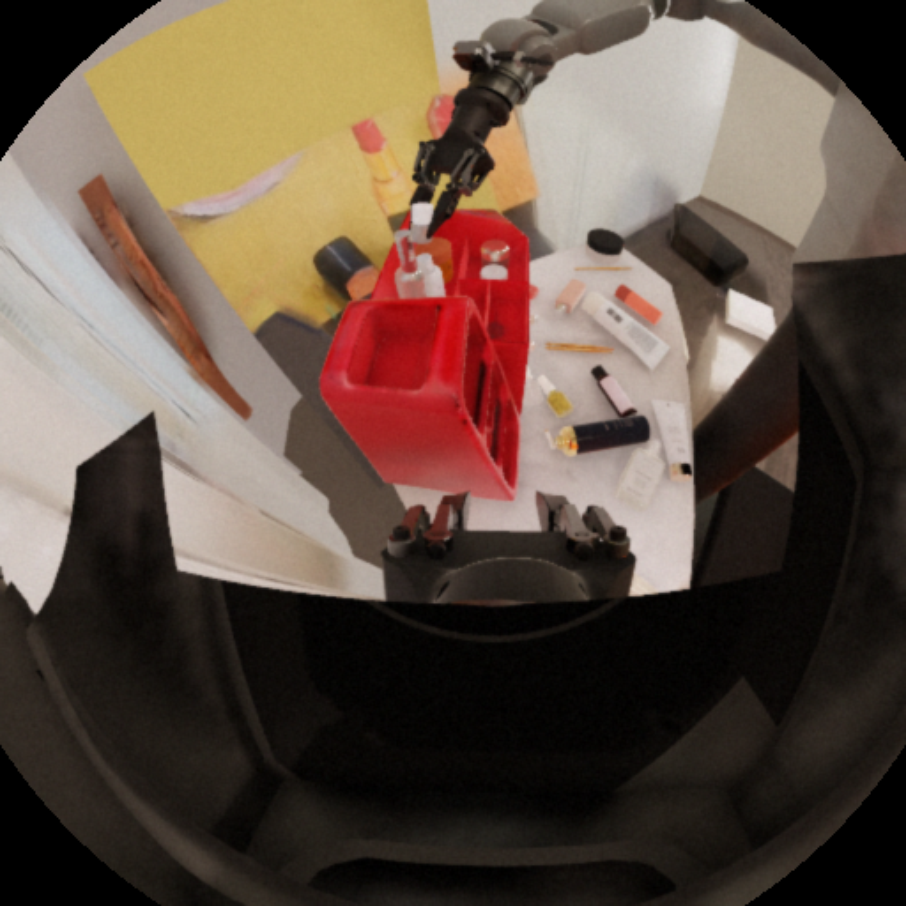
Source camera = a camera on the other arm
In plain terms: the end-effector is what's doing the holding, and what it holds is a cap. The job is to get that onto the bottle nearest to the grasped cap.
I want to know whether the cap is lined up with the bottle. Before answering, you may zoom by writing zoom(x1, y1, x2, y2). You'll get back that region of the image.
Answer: zoom(330, 160, 510, 340)
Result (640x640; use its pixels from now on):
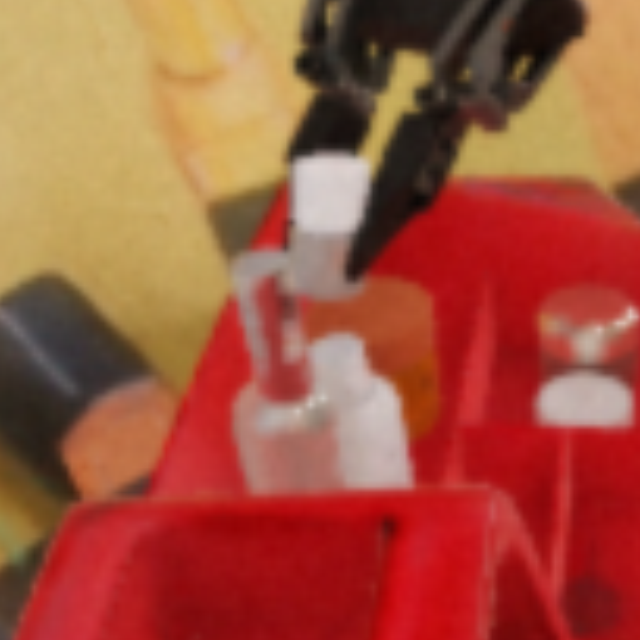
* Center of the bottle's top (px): (334, 350)
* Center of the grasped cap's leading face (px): (327, 288)
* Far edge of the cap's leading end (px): (323, 276)
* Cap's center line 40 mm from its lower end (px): (331, 176)
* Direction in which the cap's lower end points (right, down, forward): [-0.07, 0.60, 0.80]
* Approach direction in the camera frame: [0.09, 0.42, 0.90]
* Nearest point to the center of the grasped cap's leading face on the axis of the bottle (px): (323, 291)
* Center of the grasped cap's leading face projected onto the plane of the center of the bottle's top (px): (338, 346)

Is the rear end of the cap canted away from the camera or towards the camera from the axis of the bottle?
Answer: Away

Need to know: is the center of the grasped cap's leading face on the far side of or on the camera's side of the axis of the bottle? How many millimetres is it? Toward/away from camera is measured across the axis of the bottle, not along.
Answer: Unclear from this view: somewhere between 3.0 mm to the camera's side and 14.0 mm to the far side. I'd look again from closer, or from another side.

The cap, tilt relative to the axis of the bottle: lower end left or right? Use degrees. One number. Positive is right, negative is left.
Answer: -11

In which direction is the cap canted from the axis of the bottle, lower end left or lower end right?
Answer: Left
